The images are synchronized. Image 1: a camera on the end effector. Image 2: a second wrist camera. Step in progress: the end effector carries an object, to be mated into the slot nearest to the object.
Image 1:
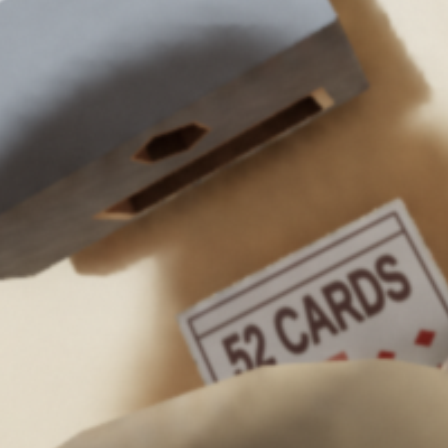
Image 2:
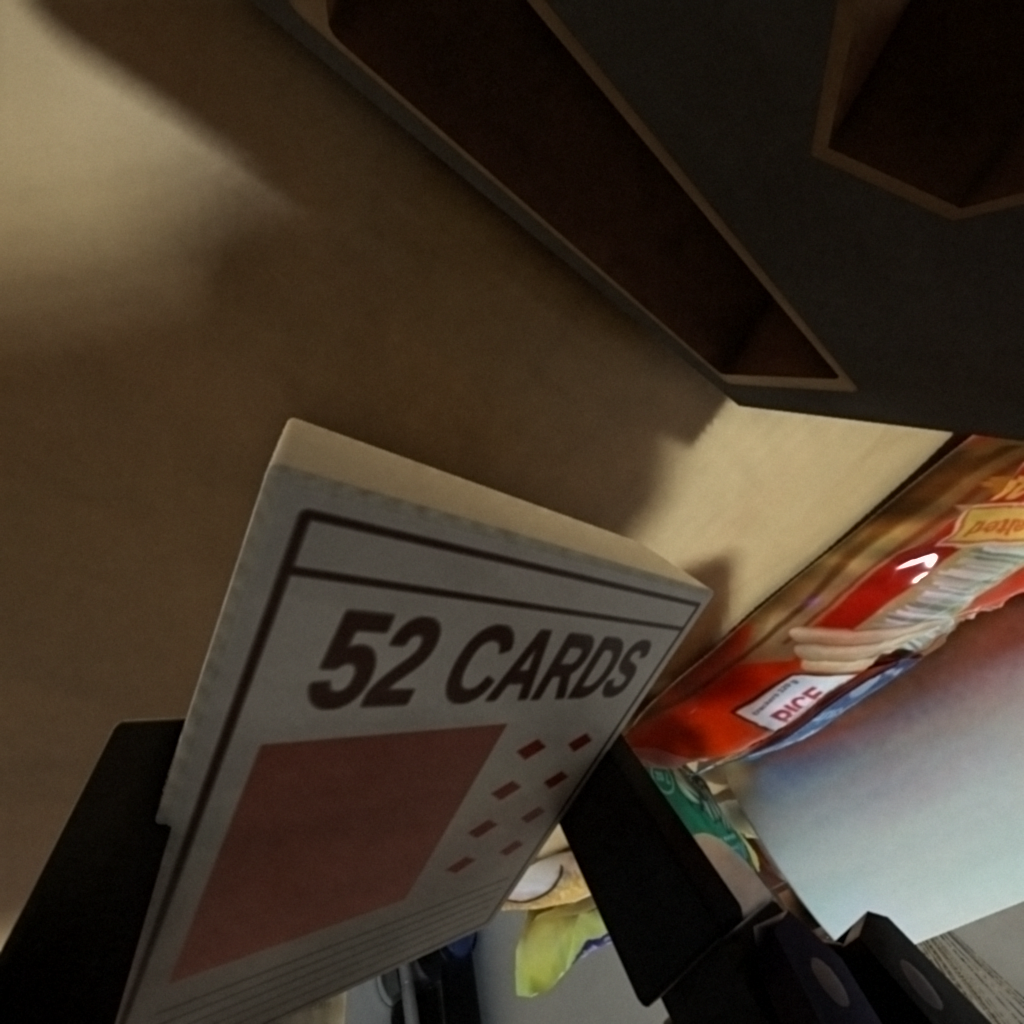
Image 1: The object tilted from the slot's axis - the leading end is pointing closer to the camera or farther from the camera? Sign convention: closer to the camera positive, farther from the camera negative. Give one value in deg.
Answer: 1
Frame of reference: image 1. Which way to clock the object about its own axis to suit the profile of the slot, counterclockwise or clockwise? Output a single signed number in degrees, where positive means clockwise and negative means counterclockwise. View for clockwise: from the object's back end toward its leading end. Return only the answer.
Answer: -6
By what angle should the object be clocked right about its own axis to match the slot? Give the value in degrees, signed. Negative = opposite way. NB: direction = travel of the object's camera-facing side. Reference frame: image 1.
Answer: -6
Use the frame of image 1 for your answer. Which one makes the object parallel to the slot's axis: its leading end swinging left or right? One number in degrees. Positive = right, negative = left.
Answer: 0
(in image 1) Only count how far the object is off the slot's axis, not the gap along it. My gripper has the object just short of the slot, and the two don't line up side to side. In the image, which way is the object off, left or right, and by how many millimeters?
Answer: Right, 6.7 mm
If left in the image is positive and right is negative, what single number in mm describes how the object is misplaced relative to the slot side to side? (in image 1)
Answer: -6.7 mm
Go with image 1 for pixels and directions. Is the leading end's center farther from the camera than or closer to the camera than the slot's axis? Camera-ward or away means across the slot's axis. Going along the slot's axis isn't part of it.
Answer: closer
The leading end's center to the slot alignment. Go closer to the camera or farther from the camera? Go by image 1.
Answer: farther
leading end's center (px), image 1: (291, 256)
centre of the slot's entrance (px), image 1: (216, 159)
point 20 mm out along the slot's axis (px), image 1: (246, 221)
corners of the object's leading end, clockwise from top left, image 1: (172, 315), (399, 196), (397, 203), (194, 309)
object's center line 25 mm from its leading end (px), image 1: (334, 343)
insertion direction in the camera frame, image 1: [-0.45, -0.87, 0.21]
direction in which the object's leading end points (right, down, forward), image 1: [-0.45, -0.87, 0.19]
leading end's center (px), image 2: (549, 522)
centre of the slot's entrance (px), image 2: (631, 237)
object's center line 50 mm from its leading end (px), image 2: (413, 778)
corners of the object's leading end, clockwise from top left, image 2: (288, 414), (640, 541), (717, 592), (268, 464)
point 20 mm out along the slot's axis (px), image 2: (552, 403)
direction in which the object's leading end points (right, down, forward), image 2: [0.44, -0.87, -0.21]
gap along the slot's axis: 34.3 mm
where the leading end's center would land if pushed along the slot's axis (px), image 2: (678, 274)
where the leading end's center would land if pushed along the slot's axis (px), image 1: (237, 146)
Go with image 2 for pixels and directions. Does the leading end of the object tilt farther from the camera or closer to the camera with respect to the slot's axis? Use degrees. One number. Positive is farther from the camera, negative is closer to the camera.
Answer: -1
